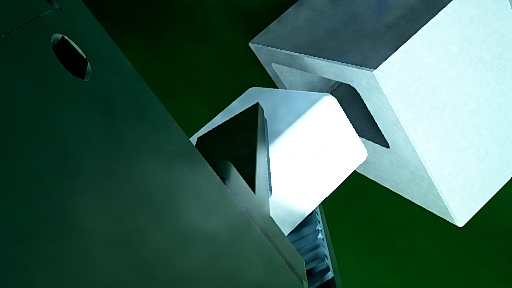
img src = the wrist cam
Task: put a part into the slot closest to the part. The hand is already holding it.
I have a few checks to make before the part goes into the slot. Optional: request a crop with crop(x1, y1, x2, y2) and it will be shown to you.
crop(180, 0, 390, 210)
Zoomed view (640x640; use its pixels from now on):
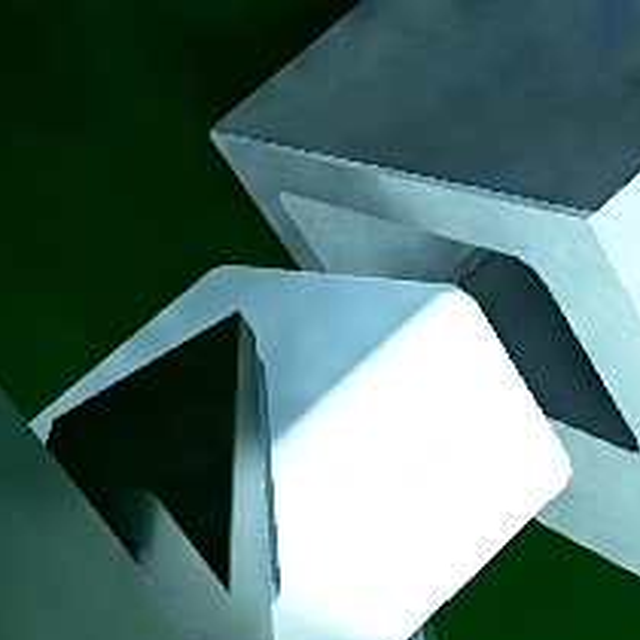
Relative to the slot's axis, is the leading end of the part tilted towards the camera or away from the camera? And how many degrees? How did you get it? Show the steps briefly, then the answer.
Leading end at (383, 350)
10 mm back along its center line: (324, 403)
If it were straight, that would be at (322, 405)
The difference has a component of 1.9 px towards the camera
At about 1.69 px/mm, that's 1.9 / 1.69 = 1.1 mm
Its back end leans asin(1.1 / 10) = 6° that way, so its leading end points away from the camera
Final answer: Away, 6 degrees
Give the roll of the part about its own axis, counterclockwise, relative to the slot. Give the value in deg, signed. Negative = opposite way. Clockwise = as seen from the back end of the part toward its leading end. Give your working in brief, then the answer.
Across its leading end, its midline runs from (330, 266) to (434, 429)
Matched to the slot, that would run from (334, 267) to (429, 428)
So it's rolled about 5° counterclockwise
Final answer: 5
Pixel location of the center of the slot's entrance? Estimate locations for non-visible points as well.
(438, 309)
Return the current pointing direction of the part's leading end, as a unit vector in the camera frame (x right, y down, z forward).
[0.73, -0.64, 0.25]
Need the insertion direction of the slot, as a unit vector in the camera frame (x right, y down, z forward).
[0.74, -0.66, 0.14]
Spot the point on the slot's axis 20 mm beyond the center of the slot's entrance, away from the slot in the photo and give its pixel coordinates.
(317, 417)
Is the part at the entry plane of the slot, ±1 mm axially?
No
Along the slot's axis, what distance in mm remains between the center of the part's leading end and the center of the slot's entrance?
8.6 mm
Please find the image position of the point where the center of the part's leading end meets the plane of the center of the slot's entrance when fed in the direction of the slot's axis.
(435, 304)
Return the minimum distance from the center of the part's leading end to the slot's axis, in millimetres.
0.8 mm
